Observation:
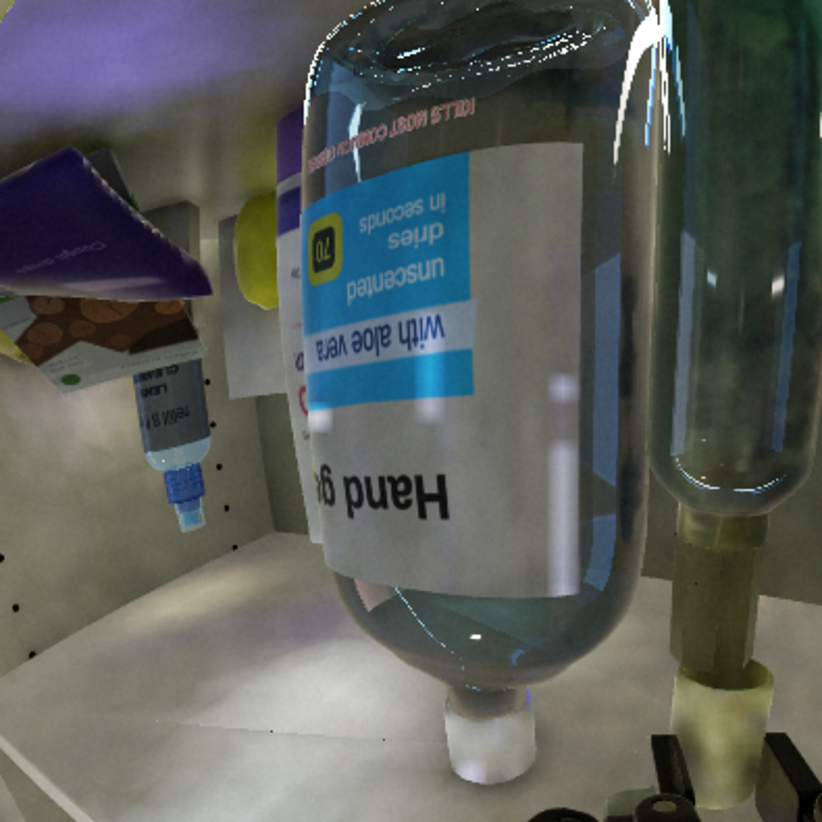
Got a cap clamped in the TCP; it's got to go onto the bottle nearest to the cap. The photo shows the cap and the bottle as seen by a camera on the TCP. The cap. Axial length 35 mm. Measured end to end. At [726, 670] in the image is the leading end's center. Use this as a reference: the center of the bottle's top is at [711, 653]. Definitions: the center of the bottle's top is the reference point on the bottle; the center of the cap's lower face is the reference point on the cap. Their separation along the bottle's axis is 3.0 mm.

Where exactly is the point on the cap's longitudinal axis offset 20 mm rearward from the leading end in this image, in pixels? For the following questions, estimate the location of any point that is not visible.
[718, 739]

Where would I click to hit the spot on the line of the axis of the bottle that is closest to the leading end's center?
[710, 663]

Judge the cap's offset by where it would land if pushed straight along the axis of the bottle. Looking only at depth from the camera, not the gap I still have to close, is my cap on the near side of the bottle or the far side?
It's on the near side.

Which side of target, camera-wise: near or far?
Near.

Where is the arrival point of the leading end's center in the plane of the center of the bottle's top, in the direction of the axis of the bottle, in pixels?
[727, 659]

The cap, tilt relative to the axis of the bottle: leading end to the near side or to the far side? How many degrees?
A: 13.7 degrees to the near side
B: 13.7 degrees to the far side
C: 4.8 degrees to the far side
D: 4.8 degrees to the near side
C

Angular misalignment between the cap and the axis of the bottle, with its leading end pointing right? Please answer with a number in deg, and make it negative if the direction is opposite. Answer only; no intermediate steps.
0.9
